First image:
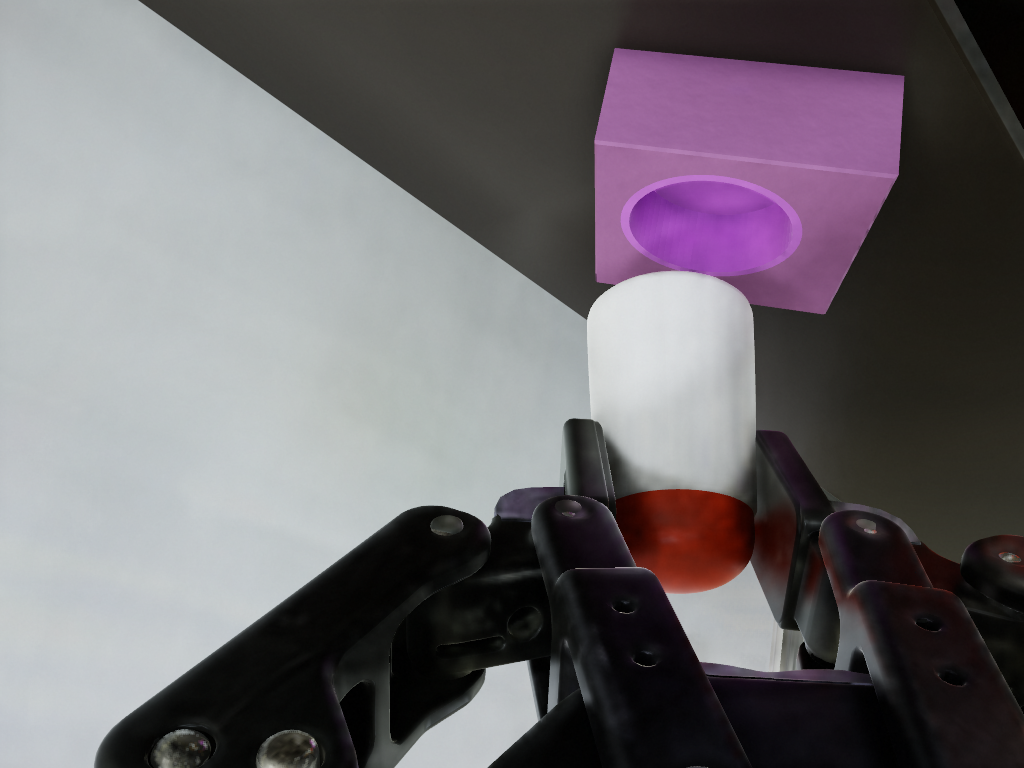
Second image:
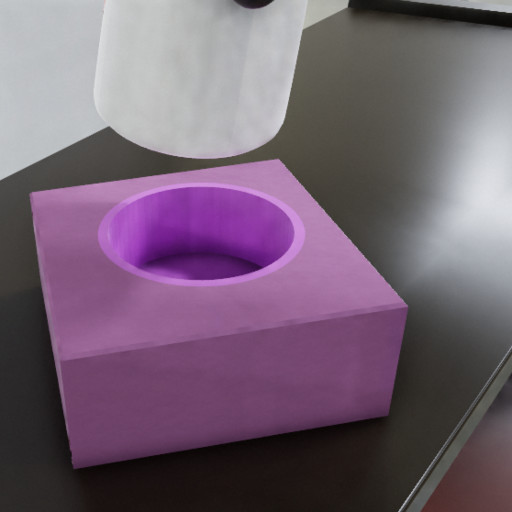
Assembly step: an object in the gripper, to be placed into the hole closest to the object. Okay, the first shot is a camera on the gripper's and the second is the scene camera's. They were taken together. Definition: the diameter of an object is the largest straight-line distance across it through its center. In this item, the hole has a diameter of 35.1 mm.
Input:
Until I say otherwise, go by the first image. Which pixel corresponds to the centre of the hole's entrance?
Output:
(708, 230)
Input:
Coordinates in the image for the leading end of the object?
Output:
(668, 314)
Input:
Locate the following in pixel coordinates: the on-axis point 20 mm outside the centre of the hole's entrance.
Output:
(696, 310)
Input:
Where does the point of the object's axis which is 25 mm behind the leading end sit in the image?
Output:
(672, 419)
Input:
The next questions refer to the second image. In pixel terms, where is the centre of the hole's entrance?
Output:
(199, 228)
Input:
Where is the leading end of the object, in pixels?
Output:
(186, 111)
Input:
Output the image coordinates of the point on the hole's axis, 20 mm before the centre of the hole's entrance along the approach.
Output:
(199, 130)
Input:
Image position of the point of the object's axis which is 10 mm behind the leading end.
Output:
(195, 60)
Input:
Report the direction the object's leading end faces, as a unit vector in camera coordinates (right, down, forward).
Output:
[-0.07, 0.75, 0.65]
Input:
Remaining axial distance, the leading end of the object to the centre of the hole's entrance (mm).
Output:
22 mm
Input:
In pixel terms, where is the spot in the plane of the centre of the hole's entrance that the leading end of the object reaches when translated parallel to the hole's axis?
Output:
(187, 215)
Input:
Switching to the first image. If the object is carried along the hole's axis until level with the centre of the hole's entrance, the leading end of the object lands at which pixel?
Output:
(682, 228)
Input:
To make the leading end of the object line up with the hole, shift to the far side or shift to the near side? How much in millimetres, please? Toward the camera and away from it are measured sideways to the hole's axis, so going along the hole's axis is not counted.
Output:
1 mm to the near side
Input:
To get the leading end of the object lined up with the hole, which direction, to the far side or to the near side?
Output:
near side
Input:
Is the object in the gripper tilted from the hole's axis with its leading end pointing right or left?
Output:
left
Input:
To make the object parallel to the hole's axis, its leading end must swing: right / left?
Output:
right
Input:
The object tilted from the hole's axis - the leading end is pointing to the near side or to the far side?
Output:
far side
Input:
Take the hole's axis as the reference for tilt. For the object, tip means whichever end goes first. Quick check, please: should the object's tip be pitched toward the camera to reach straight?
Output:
Yes
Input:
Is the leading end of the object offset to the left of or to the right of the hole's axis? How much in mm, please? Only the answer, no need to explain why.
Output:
6 mm left
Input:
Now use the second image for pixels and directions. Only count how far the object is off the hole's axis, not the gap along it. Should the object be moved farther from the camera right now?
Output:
No
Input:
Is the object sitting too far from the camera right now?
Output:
Yes
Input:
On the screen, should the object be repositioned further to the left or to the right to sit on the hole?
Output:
It should be repositioned further to the right.
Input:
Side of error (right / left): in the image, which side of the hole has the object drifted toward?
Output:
Left
